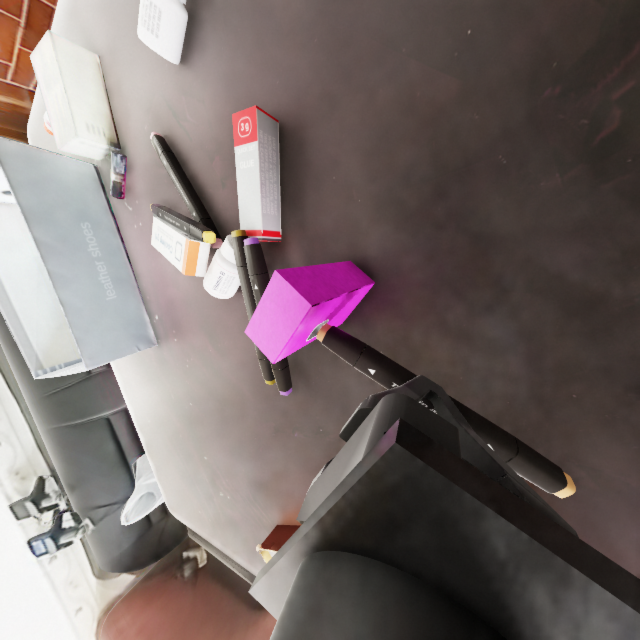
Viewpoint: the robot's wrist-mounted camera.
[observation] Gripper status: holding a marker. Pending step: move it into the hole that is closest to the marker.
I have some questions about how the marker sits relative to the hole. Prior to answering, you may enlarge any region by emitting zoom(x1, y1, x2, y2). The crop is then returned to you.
zoom(290, 300, 390, 400)
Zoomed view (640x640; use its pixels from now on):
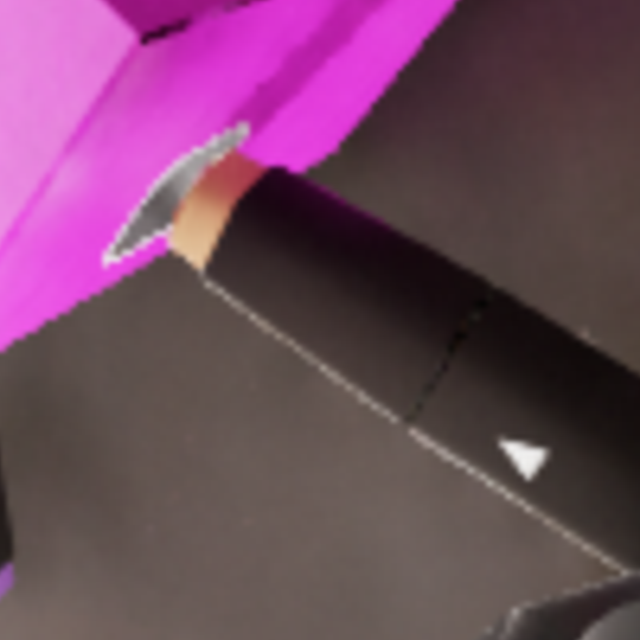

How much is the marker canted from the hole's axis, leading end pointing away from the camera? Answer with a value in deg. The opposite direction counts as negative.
0

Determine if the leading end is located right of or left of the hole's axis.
Right

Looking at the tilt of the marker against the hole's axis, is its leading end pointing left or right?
Left

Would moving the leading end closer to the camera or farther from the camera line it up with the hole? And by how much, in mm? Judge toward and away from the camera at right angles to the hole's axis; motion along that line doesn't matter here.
Hard to tell from this view: probably between 6.0 mm closer and 8.0 mm farther. A closer look or another angle would help.
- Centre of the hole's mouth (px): [176, 194]
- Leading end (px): [197, 193]
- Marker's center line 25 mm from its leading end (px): [405, 327]
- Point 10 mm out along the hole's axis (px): [244, 262]
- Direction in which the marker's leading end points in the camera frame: [-0.82, -0.52, 0.23]
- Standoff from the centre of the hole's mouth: 1.8 mm
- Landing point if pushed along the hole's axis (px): [185, 181]
